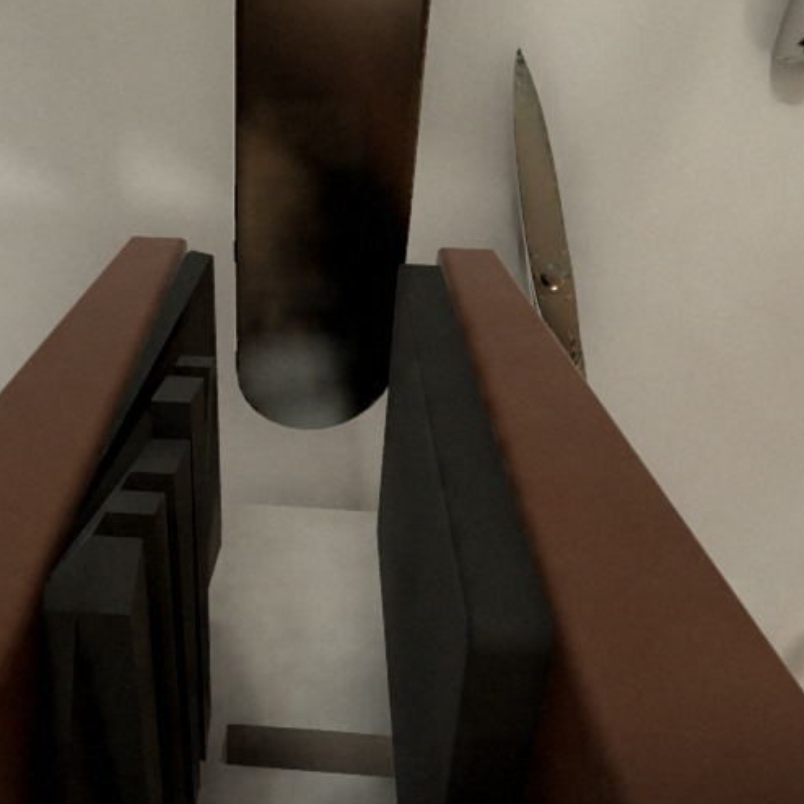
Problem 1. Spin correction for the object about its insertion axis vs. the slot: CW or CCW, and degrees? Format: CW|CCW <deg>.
CW 10
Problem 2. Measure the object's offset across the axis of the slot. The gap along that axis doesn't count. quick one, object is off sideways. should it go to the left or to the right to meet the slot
to the right
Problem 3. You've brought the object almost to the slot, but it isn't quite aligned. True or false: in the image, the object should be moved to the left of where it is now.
False
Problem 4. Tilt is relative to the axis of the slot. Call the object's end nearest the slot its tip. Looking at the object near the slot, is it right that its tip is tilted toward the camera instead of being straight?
No
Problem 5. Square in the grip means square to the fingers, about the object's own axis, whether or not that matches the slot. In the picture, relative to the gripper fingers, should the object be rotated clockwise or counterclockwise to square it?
It should be rotated clockwise.
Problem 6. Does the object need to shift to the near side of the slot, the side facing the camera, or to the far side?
near
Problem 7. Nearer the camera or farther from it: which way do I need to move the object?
Nearer the camera.
